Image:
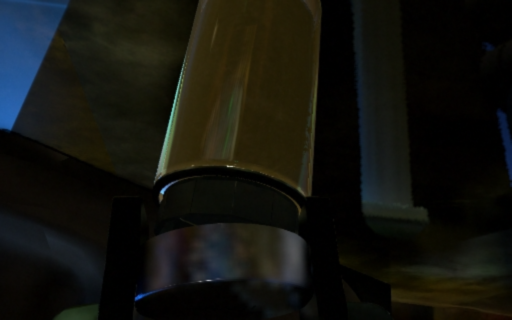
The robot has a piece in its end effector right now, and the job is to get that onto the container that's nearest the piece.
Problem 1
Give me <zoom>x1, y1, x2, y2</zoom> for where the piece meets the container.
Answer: <zoom>100, 20, 400, 320</zoom>
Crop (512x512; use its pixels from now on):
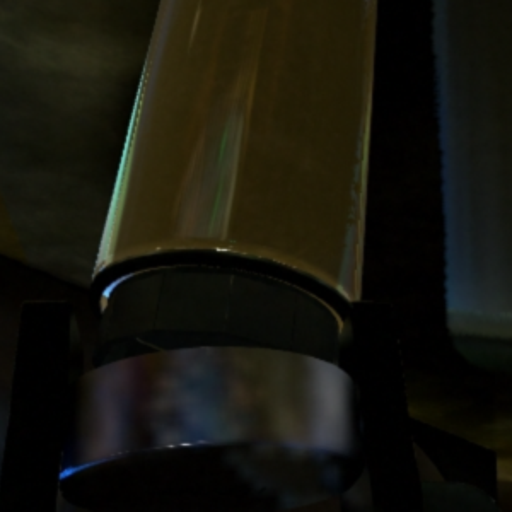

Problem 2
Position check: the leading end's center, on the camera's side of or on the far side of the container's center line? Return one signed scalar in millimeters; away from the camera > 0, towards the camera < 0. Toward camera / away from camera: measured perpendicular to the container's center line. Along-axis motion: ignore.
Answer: -1.9

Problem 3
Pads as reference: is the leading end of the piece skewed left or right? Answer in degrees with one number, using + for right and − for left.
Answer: 0

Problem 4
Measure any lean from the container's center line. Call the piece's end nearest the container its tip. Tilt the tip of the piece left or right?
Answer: Right
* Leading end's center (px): x=209, y=402
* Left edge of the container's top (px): x=92, y=363
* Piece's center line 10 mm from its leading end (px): x=212, y=470
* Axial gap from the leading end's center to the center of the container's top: 4.1 mm
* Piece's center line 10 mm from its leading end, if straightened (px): x=199, y=469
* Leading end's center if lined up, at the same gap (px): x=210, y=406
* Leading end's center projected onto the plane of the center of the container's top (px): x=213, y=376
